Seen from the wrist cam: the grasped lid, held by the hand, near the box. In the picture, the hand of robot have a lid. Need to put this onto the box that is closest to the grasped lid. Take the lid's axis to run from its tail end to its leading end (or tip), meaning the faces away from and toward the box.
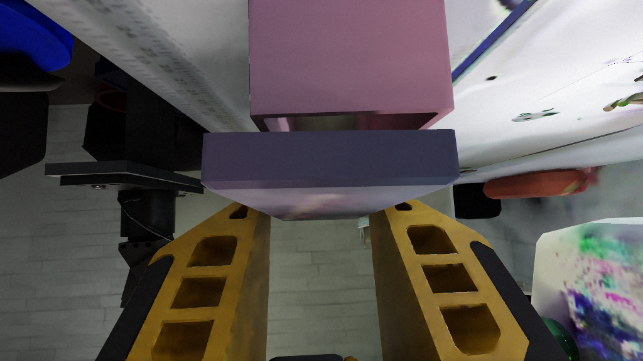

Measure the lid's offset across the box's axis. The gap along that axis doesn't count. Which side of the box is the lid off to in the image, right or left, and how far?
Left, 4.2 mm
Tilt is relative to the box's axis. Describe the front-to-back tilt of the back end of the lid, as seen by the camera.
Leaning toward the camera
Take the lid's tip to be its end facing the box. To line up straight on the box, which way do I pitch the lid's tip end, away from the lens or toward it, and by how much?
Toward the lens, 5°
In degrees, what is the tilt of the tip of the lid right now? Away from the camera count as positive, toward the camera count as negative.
+5°
